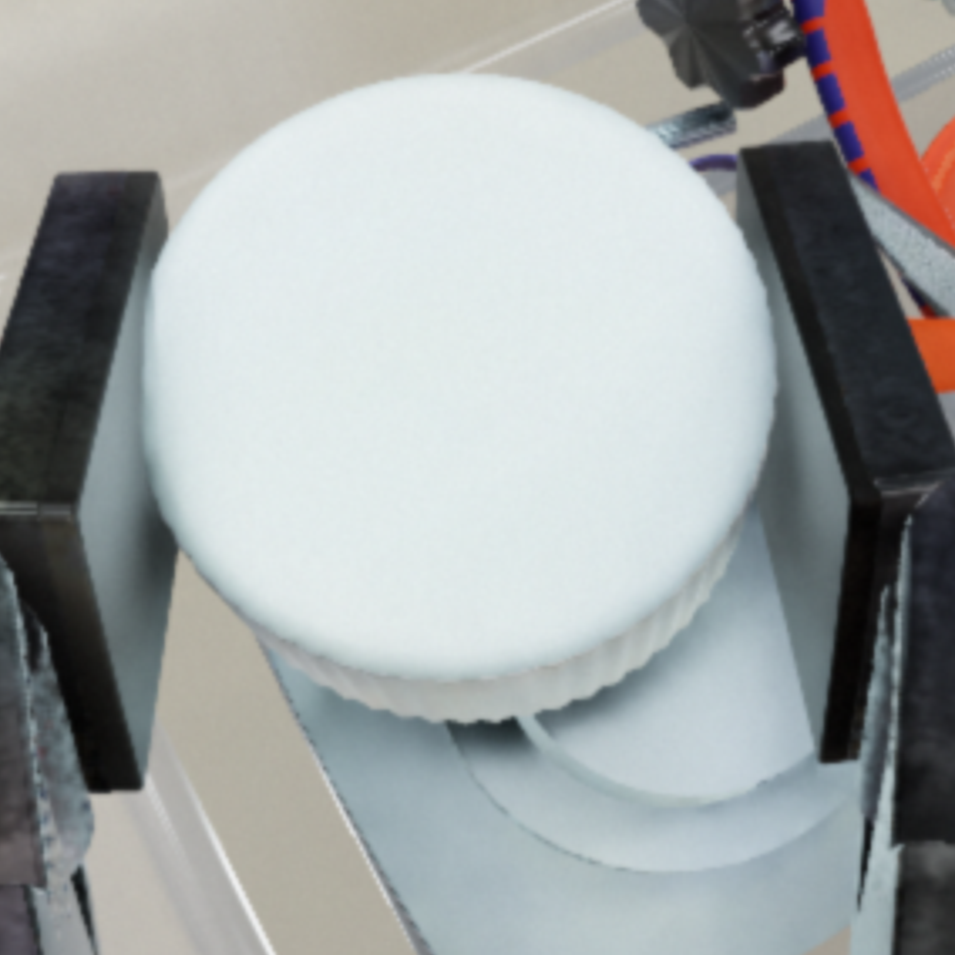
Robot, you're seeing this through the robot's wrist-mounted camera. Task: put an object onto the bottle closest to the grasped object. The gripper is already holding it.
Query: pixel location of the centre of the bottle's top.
(691, 609)
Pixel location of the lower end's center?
(467, 443)
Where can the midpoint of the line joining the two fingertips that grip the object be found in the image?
(448, 274)
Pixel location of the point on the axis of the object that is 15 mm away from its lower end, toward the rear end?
(454, 382)
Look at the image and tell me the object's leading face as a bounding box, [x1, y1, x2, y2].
[186, 184, 754, 723]
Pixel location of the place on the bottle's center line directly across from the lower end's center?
(704, 591)
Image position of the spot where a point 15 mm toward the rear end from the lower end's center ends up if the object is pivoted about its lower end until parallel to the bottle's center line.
(470, 378)
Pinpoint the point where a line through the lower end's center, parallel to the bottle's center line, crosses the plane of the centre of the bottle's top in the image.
(466, 468)
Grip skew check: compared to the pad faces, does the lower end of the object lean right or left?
right
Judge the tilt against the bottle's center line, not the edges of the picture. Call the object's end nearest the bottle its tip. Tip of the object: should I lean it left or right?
Left.
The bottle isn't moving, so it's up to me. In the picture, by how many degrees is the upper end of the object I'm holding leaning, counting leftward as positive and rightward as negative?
4°
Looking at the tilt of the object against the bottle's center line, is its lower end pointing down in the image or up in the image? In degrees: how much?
1 deg up
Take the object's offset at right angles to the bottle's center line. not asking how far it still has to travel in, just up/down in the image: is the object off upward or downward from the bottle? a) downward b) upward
b
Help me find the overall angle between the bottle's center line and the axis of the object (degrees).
4
